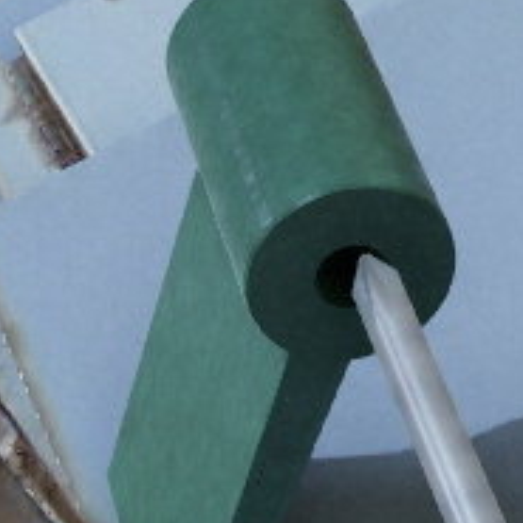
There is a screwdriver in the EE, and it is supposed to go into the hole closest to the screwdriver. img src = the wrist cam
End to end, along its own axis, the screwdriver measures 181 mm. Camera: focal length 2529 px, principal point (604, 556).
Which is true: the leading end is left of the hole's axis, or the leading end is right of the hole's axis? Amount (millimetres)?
1.8 mm right

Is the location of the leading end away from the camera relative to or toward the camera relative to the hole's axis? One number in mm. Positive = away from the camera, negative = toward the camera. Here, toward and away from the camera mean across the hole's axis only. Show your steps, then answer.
Leading end at (363, 255), hole at (352, 276)
Gap along the axis ≈ 3.5 mm
Pushed straight in, it lands at (354, 234)
Its miss has a component of 38.9 px toward the camera
Scale that way ≈ 7.95 px/mm
Offset = 38.9 / 7.95 = 4.9 mm
Answer: -4.9

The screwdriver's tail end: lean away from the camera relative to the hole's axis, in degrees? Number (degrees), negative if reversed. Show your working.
If it were straight, the screwdriver would be seen about 39° from end-on
It's seen about 38° from end-on
Its tail end leans 39 - 38 = 1° toward the camera, so its leading end points away from the camera
Answer: -1

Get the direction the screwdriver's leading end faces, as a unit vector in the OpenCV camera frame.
[-0.31, -0.66, 0.68]

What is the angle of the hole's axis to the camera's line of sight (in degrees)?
40
